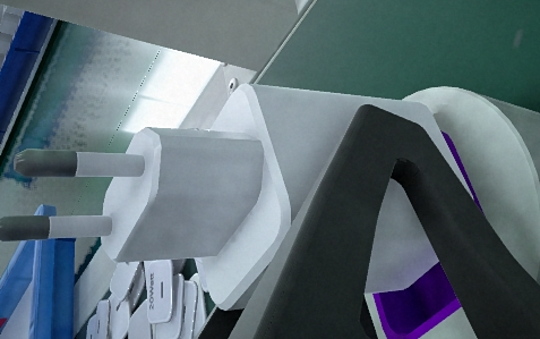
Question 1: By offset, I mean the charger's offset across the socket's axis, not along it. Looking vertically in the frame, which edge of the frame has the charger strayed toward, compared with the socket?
The top edge
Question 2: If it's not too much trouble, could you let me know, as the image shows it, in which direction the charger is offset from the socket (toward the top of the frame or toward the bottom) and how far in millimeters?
Toward the top of the frame, 8.7 mm
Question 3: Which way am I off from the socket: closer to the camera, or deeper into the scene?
Closer to the camera.
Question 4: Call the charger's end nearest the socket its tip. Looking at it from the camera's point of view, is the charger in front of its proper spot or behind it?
front
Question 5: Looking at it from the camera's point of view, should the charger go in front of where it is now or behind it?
behind
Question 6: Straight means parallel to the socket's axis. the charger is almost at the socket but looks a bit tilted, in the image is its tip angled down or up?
its tip is angled up.
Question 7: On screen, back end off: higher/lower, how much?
Lower, 7.4°
